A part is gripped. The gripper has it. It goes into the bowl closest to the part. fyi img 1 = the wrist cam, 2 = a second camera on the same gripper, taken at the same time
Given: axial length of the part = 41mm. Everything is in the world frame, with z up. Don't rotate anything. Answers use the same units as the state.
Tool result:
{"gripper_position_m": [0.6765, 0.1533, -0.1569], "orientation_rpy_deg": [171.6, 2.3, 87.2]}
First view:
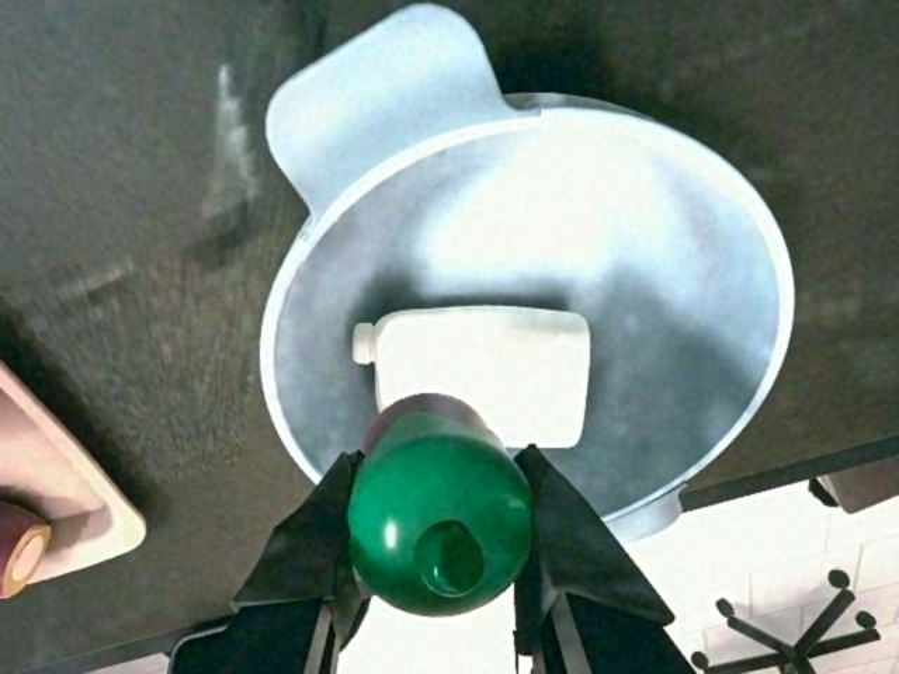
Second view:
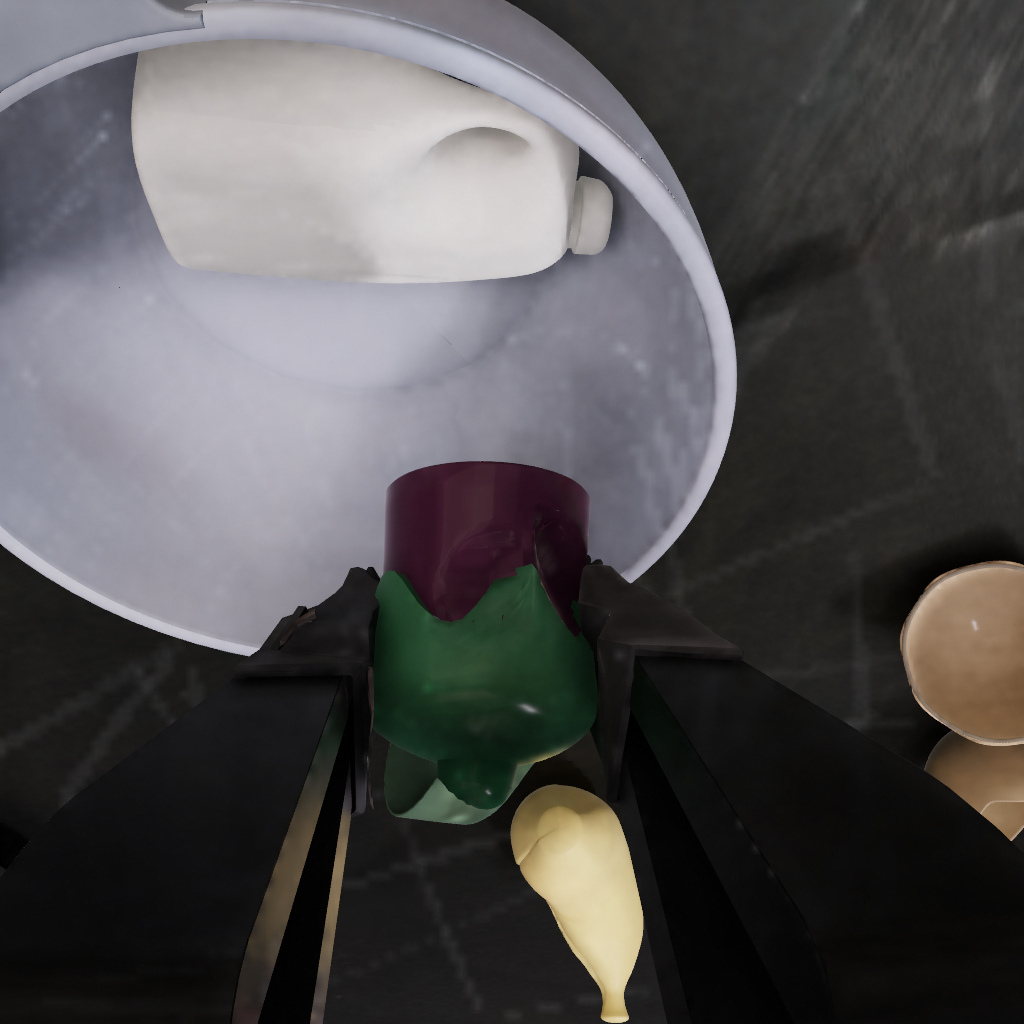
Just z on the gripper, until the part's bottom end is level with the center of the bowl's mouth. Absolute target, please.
[0.6765, 0.1533, -0.1737]

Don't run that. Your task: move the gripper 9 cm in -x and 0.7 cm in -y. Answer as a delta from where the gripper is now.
[-0.0900, -0.0070, 0.0000]
